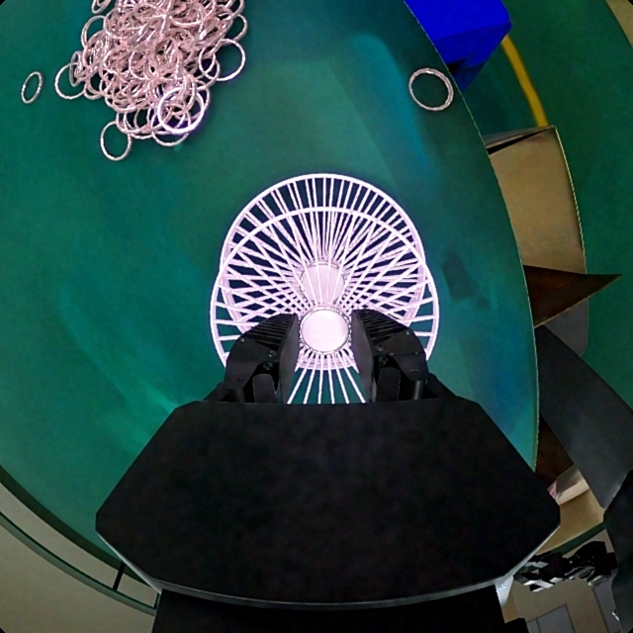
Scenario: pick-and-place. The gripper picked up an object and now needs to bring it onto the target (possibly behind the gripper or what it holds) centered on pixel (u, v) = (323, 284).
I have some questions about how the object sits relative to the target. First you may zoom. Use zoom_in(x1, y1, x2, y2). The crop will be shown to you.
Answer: zoom_in(150, 140, 500, 490)
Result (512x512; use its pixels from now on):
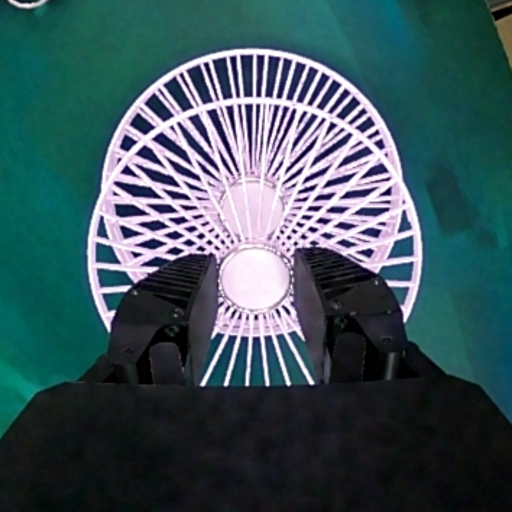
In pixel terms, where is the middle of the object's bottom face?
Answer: [255, 269]
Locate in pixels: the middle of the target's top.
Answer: [252, 211]
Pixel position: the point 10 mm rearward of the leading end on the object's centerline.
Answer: [255, 278]
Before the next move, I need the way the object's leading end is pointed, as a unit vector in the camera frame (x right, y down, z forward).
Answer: [0.02, -0.35, 0.94]
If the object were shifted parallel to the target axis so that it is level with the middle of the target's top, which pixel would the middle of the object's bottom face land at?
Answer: [254, 250]
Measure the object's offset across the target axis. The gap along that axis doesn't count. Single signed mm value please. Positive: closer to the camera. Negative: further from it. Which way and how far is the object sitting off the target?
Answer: -19
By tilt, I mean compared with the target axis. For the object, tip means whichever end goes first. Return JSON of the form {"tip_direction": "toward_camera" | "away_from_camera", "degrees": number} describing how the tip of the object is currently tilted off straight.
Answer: {"tip_direction": "away_from_camera", "degrees": 5}
